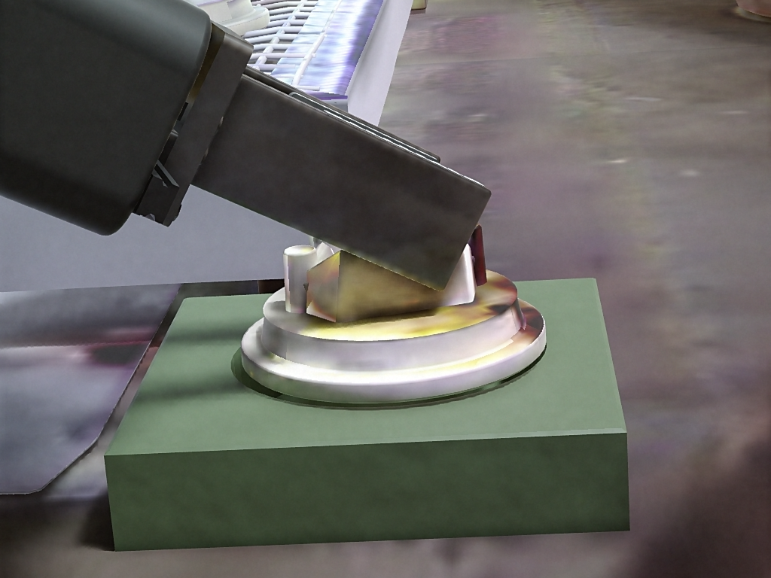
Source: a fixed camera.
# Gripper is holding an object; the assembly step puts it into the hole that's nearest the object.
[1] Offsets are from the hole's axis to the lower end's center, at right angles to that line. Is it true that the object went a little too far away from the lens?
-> No
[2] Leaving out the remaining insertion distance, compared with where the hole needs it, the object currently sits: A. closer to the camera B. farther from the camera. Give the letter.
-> A
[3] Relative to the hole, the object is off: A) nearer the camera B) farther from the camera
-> A
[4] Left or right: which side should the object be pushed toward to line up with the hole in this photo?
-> left
